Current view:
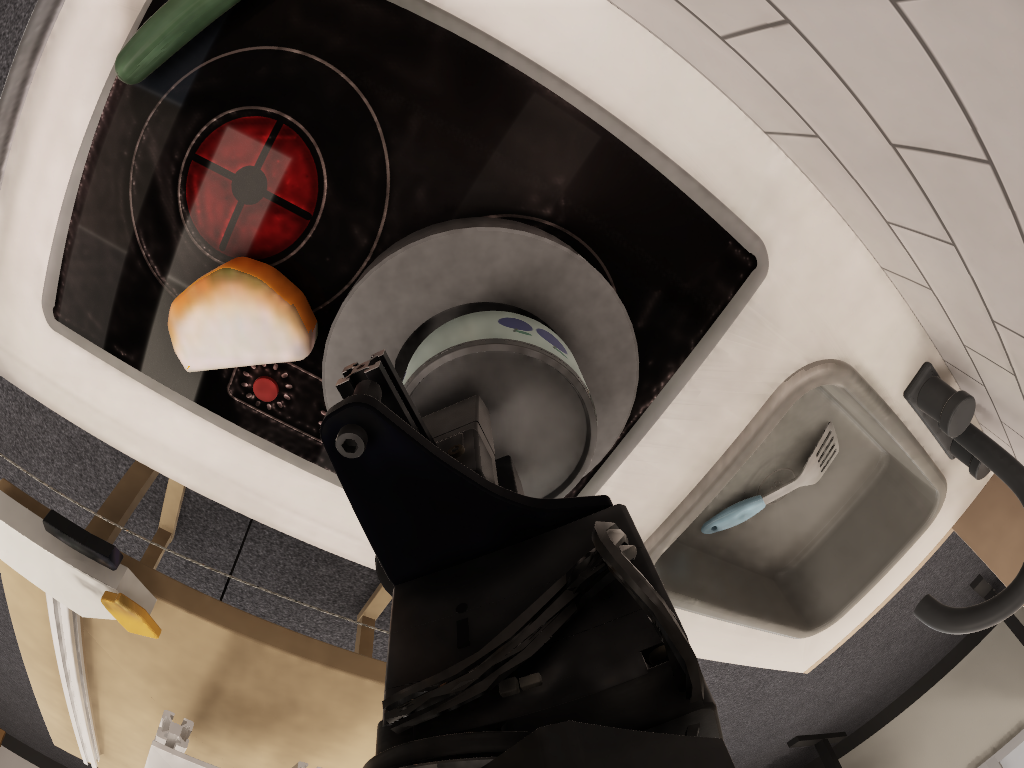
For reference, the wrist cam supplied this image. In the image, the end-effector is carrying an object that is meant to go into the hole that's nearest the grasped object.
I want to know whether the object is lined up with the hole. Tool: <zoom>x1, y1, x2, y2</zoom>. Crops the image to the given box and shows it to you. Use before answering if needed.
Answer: <zoom>260, 250, 600, 590</zoom>
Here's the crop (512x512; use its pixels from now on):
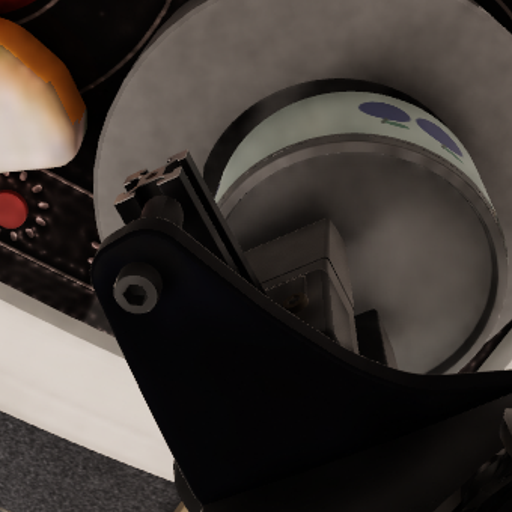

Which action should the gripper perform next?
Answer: Swing the object's tail end 3° right and 2° to the far side, pivoting on its leading end. Move the object 2.9 mm left. Then slide it straight in.

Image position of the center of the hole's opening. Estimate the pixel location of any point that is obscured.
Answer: (336, 212)

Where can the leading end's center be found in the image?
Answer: (350, 222)

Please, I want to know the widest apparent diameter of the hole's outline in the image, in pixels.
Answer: 277

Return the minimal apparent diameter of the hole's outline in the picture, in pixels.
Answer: 245

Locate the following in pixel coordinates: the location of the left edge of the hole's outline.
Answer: (200, 234)

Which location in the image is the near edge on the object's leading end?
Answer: (330, 92)

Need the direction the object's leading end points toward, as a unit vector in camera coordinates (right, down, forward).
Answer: [-0.05, -0.42, 0.91]

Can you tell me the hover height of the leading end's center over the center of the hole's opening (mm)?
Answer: 4.9

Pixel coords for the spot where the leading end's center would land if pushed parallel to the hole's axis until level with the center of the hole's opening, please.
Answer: (348, 212)
